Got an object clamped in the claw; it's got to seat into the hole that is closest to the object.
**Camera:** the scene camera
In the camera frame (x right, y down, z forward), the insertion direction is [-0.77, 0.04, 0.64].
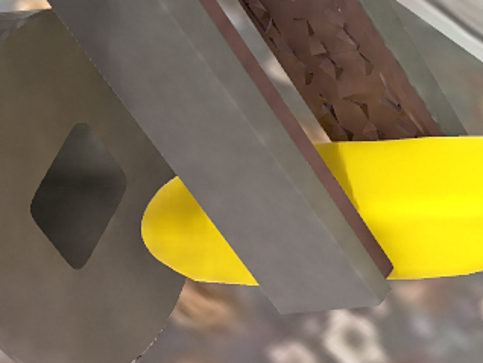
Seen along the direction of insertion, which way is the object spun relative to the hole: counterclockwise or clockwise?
It's spun clockwise.
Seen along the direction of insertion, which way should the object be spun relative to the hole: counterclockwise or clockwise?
It should be spun counterclockwise.
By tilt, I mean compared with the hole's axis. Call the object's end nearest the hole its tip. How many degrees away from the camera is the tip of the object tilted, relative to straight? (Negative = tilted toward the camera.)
5°
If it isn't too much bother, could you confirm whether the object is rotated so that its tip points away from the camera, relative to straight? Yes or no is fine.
Yes
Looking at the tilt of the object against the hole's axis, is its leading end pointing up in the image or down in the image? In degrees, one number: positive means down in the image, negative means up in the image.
1
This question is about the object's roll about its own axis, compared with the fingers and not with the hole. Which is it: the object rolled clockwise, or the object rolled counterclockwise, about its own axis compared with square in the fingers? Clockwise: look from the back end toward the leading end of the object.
counterclockwise
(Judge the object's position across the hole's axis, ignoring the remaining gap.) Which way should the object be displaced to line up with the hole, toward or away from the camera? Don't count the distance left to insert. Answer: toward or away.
toward
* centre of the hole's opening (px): (79, 195)
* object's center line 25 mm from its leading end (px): (289, 214)
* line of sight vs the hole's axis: 48 degrees
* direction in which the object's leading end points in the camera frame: [-0.71, 0.05, 0.71]
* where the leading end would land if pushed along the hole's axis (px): (92, 223)
